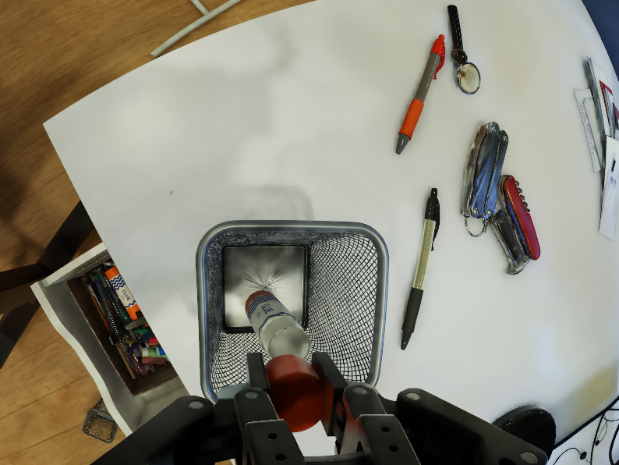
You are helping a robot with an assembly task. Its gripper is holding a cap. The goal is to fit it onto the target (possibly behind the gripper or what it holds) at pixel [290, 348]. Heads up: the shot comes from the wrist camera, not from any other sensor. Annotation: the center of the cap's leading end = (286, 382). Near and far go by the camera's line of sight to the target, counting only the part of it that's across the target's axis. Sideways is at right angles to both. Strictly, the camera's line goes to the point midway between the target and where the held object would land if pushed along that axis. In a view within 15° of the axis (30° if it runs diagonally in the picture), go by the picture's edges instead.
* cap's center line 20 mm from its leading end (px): (294, 400)
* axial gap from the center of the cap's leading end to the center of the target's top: 28.9 mm
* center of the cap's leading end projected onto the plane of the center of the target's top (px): (275, 360)
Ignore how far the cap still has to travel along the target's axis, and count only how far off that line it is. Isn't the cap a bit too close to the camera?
No
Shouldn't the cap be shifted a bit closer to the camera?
Yes
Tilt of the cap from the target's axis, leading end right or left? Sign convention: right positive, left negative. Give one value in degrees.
+1
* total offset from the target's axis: 10.0 mm
